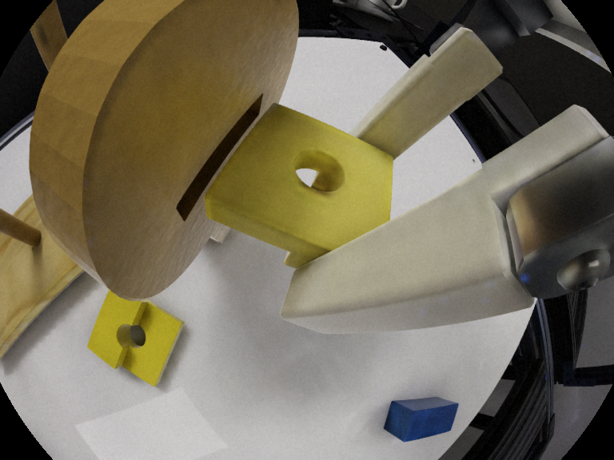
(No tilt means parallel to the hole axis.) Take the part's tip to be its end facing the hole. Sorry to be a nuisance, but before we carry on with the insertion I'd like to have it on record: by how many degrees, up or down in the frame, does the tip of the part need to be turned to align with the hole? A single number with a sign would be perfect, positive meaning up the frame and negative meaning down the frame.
+3.6°
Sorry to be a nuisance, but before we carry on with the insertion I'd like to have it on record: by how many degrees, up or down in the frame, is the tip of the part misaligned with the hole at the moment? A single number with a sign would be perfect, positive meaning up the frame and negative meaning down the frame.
-3.6°
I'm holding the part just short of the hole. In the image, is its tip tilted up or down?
Down
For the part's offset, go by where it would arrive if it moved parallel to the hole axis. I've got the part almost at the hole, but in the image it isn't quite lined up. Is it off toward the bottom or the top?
top
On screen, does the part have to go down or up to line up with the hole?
Down
